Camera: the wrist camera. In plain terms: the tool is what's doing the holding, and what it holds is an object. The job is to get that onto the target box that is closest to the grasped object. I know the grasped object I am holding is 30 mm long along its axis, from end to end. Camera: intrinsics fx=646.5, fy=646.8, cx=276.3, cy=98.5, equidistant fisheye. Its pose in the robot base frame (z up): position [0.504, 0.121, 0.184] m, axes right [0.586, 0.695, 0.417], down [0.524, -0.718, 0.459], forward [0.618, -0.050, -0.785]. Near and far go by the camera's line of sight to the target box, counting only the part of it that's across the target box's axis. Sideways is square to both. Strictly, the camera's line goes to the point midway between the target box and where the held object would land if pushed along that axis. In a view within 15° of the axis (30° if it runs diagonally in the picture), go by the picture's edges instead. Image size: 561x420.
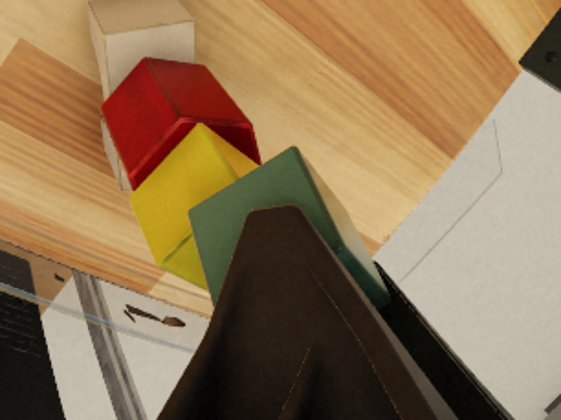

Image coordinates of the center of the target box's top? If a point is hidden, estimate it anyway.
x=236, y=249
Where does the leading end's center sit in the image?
x=269, y=209
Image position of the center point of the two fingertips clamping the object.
x=314, y=235
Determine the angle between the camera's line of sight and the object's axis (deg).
49
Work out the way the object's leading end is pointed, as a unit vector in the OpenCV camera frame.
[-0.29, -0.58, 0.76]
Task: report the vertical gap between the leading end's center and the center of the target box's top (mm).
5
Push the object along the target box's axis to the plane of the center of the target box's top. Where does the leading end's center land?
x=261, y=198
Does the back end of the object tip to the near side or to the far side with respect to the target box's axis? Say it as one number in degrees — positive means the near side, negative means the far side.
-4
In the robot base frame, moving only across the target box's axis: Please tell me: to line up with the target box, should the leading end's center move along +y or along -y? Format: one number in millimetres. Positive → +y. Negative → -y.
-14
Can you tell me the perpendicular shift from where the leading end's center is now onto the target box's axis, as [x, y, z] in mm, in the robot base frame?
[6.1, -14.3, 0.0]
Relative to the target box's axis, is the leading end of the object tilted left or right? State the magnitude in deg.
10° right
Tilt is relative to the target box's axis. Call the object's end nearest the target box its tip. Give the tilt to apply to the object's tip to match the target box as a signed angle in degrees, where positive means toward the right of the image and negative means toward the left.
-10°
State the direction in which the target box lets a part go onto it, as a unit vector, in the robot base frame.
[0.00, 0.00, -1.00]
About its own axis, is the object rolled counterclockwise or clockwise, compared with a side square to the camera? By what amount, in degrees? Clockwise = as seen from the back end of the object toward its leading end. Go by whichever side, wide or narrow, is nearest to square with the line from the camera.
15° counterclockwise
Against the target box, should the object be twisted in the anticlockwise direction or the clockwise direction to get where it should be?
anticlockwise
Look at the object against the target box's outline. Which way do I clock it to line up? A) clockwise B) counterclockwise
B
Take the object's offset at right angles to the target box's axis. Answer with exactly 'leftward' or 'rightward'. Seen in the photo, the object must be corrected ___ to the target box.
leftward
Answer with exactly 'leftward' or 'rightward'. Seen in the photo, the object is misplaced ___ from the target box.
rightward
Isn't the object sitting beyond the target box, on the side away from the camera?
No
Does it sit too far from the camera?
No.
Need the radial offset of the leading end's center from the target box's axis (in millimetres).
16
